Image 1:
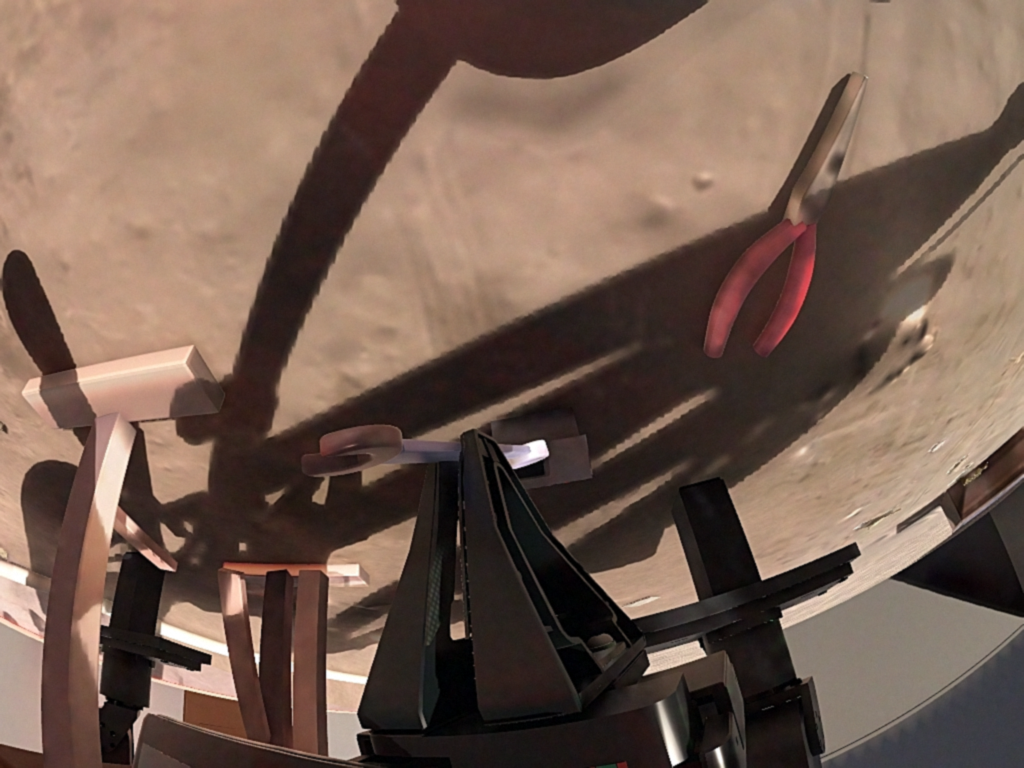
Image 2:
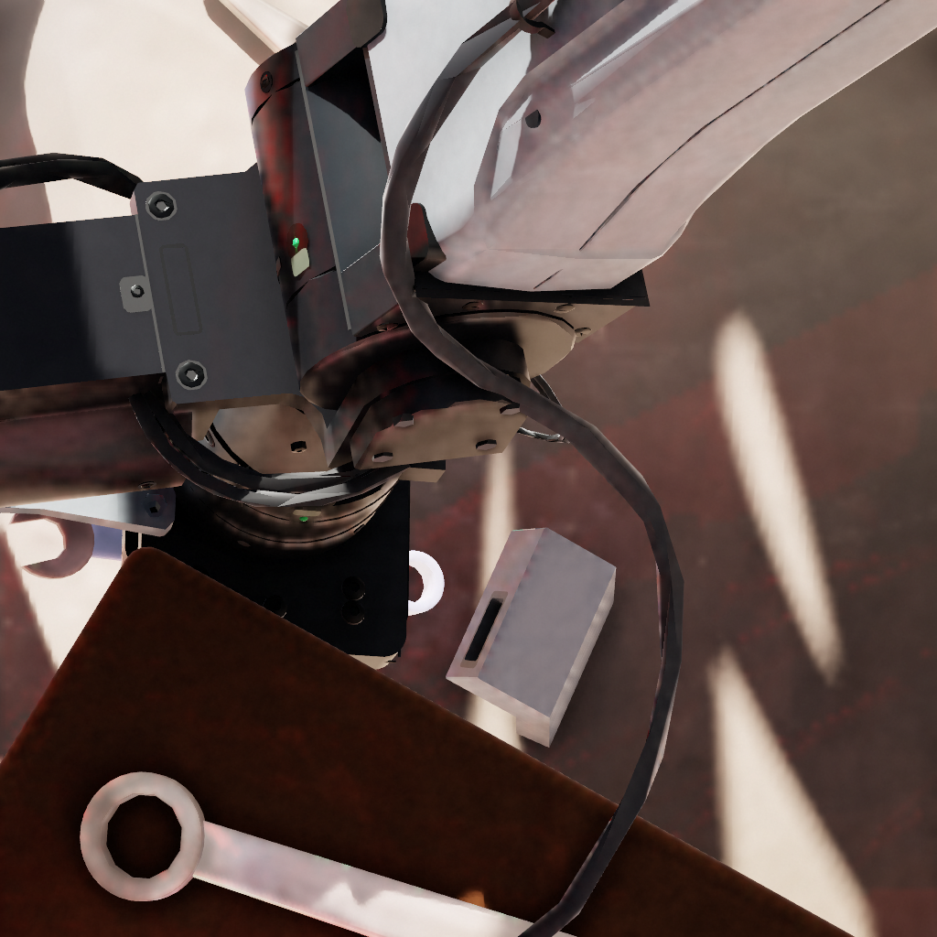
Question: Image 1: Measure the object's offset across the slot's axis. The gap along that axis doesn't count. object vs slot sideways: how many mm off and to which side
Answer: 4.7 mm, right
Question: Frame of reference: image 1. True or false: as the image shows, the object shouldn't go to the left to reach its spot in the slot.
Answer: False
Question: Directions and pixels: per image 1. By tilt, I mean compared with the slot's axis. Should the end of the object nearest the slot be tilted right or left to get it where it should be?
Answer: left
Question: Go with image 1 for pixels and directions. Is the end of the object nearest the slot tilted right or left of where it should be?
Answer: right
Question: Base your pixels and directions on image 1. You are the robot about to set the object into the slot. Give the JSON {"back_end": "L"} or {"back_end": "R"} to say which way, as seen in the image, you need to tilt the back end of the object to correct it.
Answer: {"back_end": "R"}
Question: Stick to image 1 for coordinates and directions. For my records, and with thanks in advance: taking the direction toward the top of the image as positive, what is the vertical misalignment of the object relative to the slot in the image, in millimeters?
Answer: +6.0 mm
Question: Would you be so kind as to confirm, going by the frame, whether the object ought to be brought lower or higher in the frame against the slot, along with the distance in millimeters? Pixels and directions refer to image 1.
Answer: Lower, 6.0 mm
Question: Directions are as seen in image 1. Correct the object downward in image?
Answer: Yes
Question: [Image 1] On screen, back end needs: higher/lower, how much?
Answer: Higher, 4°
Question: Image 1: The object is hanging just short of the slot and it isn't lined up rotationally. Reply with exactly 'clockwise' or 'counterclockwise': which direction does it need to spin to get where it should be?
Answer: clockwise
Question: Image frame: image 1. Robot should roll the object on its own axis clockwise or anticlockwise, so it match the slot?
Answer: clockwise
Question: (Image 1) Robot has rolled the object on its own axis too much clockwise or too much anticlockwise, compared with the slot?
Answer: anticlockwise
